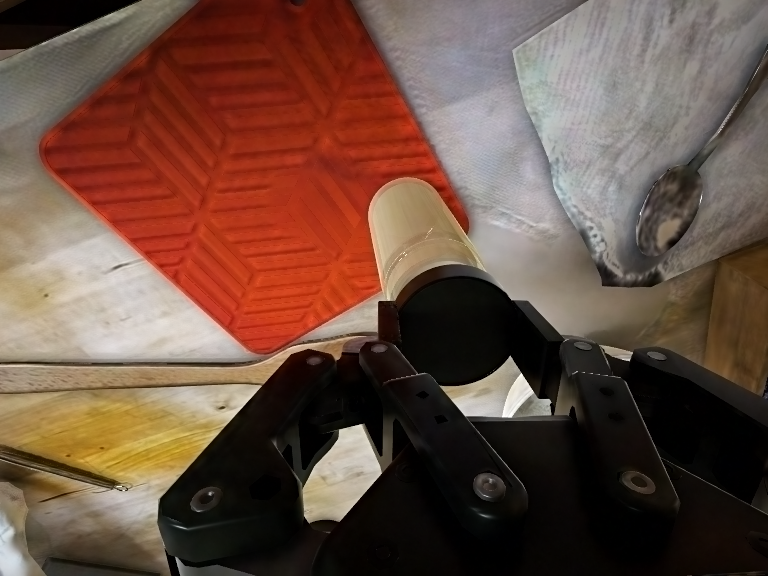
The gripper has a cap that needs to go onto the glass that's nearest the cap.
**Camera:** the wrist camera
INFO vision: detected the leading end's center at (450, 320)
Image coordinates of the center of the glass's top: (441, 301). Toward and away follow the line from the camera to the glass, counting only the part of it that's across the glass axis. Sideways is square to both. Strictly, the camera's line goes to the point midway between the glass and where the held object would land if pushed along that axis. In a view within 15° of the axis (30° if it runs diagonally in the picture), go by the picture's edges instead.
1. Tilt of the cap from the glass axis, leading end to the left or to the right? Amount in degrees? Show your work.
Leading end at (450, 320)
10 mm back along its center line: (454, 332)
If it were straight, that would be at (456, 335)
The difference has a component of 0.6 px to the left
At about 2.59 px/mm, that's 0.6 / 2.59 = 0.2 mm
Its tail end leans asin(0.2 / 10) = 1° that way, so its leading end points to the right
Answer: right, 1 deg

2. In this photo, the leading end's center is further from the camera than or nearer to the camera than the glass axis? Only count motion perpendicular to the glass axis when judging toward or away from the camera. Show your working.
Leading end at (450, 320), glass at (441, 301)
Gap along the axis ≈ 9.3 mm
Pushed straight on, it lands at (445, 307)
Its miss has a component of 6.9 px further from the camera
Scale that way ≈ 1.88 px/mm
Offset = 6.9 / 1.88 = 3.7 mm
Answer: further

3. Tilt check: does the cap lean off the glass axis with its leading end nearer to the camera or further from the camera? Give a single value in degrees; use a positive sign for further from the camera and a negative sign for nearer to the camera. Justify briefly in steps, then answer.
Leading end at (450, 320)
10 mm back along its center line: (454, 332)
If it were straight, that would be at (456, 335)
The difference has a component of 2.9 px nearer to the camera
At about 1.96 px/mm, that's 2.9 / 1.96 = 1.5 mm
Its tail end leans asin(1.5 / 10) = 9° that way, so its leading end points further from the camera
Answer: 9

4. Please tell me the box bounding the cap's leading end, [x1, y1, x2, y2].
[390, 263, 509, 369]

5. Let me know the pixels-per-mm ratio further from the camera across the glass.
1.9

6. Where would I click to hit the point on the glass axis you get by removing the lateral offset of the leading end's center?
(446, 313)

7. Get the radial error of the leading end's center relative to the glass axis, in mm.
3.7 mm
